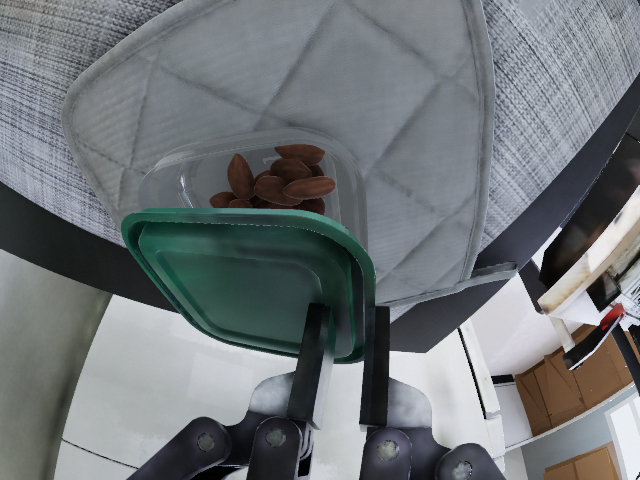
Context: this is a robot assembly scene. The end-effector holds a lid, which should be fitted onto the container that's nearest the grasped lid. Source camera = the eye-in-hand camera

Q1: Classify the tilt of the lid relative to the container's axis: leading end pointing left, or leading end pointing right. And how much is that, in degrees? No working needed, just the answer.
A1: 11.9 degrees right
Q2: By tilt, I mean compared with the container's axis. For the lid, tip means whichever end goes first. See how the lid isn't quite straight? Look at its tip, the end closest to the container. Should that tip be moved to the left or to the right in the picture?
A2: Left
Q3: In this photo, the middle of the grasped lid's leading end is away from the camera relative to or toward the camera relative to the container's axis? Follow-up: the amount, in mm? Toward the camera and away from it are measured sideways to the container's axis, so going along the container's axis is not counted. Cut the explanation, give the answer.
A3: 8.5 mm away
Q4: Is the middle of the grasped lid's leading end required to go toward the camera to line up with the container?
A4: yes
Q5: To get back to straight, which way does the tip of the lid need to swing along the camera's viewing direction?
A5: Away from the camera
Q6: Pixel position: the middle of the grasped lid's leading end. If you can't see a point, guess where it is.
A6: [253, 294]
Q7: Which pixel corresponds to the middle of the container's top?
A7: [259, 253]
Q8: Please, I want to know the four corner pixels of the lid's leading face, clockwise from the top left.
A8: [119, 207], [367, 210], [367, 354], [208, 327]
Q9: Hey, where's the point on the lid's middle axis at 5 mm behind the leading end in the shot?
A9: [249, 305]
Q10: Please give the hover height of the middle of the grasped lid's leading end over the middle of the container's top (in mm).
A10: 14.3
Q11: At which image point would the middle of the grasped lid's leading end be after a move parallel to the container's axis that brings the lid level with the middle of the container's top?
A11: [257, 267]
